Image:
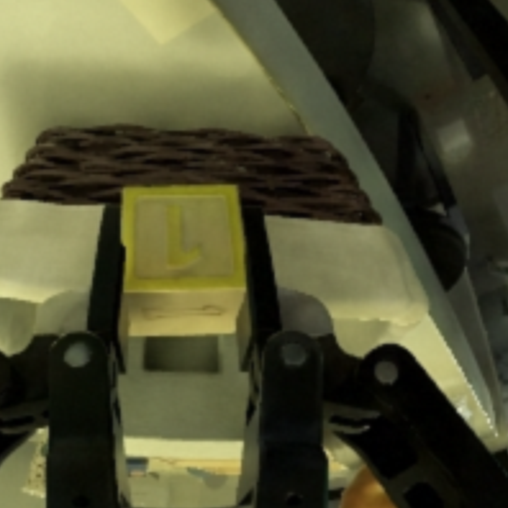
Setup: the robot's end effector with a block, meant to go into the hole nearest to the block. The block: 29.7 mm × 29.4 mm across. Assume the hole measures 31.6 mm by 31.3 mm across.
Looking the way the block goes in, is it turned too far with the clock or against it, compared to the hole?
Against it
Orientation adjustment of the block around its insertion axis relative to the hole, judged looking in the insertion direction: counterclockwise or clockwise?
clockwise
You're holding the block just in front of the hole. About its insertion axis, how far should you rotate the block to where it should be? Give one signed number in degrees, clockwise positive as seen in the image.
+4°
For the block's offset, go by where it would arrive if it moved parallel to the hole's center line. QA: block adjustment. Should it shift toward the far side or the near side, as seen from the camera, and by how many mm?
Far side, 8.9 mm
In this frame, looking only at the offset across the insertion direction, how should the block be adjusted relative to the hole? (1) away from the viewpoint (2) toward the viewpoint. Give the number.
1
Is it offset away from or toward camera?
Toward
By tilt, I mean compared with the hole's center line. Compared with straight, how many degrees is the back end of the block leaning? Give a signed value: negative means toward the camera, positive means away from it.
-5°
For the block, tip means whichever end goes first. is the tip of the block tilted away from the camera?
yes
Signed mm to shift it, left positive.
-2.1 mm
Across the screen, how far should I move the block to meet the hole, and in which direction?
2.1 mm to the right
